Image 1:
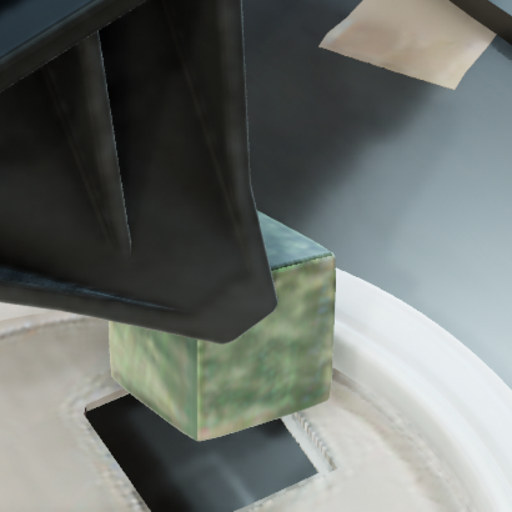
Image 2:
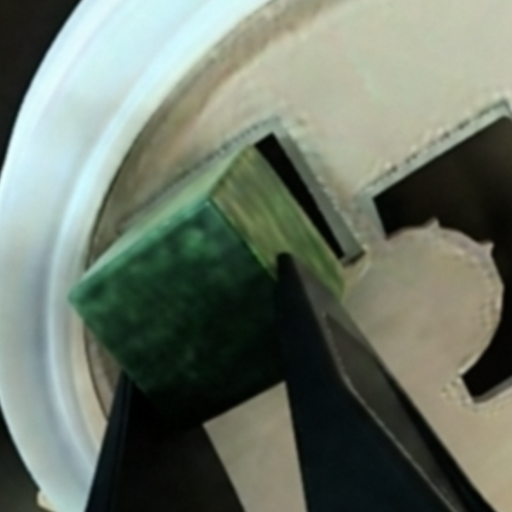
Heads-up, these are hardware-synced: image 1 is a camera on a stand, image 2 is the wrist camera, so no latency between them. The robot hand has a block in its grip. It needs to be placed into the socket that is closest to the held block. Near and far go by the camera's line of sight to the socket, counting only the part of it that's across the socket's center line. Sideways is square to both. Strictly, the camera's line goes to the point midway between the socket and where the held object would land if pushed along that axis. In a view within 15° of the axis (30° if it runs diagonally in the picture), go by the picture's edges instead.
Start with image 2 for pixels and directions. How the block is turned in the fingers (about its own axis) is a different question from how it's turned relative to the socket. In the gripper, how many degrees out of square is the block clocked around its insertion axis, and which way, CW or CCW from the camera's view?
2° CW

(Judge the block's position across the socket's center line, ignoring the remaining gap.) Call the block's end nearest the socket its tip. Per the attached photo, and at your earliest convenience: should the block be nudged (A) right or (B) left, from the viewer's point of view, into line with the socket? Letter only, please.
A

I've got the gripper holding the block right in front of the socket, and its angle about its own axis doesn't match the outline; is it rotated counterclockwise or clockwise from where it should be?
It's rotated 4° counterclockwise from where it should be.

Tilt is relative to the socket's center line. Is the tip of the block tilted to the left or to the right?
The tip is tilted to the right.

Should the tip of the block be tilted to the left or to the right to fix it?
The tip should be tilted to the left.

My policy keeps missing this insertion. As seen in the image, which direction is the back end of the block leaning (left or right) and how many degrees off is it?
Left, 20 degrees

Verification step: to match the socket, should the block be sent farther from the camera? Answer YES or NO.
YES
